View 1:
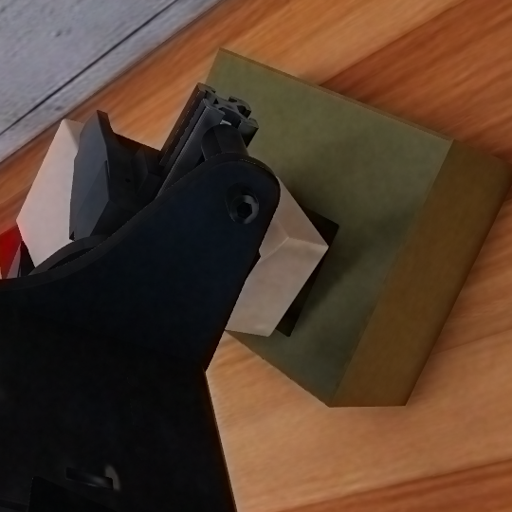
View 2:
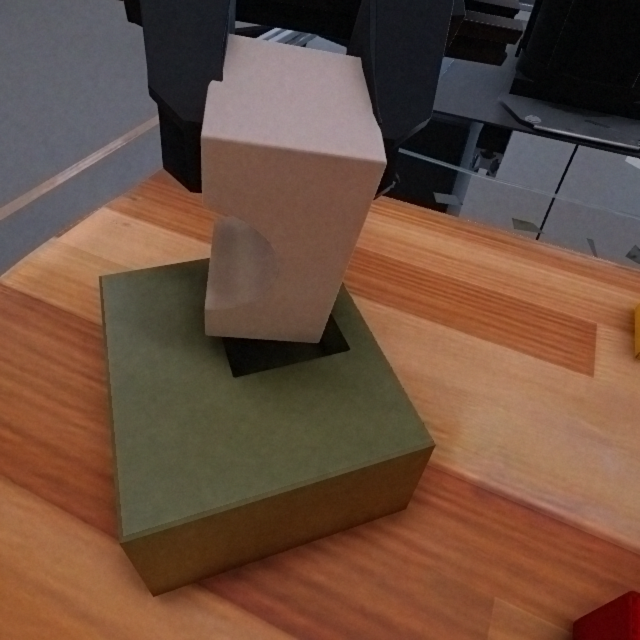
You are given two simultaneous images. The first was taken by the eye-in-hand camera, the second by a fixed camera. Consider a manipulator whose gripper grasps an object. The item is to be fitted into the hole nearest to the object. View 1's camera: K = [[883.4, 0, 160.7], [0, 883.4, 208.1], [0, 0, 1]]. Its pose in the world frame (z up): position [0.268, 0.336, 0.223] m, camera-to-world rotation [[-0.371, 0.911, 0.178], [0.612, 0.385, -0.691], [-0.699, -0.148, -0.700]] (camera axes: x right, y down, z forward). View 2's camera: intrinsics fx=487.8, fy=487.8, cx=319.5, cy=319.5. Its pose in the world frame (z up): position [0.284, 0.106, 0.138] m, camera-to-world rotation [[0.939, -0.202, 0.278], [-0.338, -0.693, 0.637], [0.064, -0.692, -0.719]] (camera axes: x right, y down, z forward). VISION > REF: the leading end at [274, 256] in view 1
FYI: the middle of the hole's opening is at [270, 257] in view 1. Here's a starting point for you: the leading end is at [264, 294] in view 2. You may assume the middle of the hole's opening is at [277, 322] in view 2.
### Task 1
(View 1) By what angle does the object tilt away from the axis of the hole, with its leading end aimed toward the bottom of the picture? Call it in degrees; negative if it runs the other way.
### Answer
1

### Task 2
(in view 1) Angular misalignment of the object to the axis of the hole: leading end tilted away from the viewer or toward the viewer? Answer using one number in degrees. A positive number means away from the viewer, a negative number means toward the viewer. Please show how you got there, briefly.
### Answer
If it were straight, the object would be seen about 38° from end-on
It's seen about 52° from end-on
Its back end leans 52 - 38 = 14° away from the viewer, so its leading end points toward the viewer
So: -14

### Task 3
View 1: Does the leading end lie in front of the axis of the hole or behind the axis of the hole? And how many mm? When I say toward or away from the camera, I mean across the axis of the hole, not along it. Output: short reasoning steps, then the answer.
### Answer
View 1: leading end at [274, 256], hole at [270, 257]
View 2: leading end at [264, 294], hole at [277, 322]
Let g be the gap along the axis, d the offset away from view 1's camera, and s the offset downward in view 1
s ≈ -0.3 mm
In view 1 it looks -0.9 mm out along the axis: 0.62 g + 0.79 d = -0.9
In view 2 it looks 7.7 mm out along the axis: 0.69 g - 0.6 d + 0.4 s = 7.7
Solving: g = 6.1 mm, d = -6.0 mm
So: In front, 6.0 mm

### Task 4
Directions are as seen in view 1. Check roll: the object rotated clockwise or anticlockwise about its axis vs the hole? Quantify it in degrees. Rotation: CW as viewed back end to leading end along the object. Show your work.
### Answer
Across its leading end, its midline runs from [246, 300] to [304, 210]
Matched to the hole, that would run from [253, 309] to [295, 202]
So it's rolled about 16° clockwise
So: Clockwise, 16°

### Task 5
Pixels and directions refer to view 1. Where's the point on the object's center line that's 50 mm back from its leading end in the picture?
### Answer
[102, 222]

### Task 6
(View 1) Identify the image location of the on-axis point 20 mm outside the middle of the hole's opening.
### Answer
[221, 248]

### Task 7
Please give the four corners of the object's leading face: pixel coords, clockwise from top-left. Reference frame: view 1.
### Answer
[279, 176], [331, 246], [269, 339], [225, 264]

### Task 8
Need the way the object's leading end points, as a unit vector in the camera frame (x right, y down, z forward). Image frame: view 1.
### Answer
[0.85, 0.18, 0.50]

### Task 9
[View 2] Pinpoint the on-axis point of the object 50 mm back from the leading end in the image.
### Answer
[291, 151]

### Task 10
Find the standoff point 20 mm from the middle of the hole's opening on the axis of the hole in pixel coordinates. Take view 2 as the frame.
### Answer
[277, 267]

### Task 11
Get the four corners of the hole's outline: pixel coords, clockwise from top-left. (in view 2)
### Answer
[209, 296], [312, 276], [350, 350], [233, 378]

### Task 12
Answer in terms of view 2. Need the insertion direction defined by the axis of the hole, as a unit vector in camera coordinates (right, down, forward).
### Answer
[-0.06, 0.69, 0.72]

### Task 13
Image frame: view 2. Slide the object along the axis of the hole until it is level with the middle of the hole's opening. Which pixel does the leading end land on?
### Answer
[265, 310]

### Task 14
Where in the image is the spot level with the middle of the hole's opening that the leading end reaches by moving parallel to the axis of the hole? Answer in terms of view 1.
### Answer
[288, 259]

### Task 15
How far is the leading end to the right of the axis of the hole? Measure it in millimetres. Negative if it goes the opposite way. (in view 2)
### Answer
-3.5
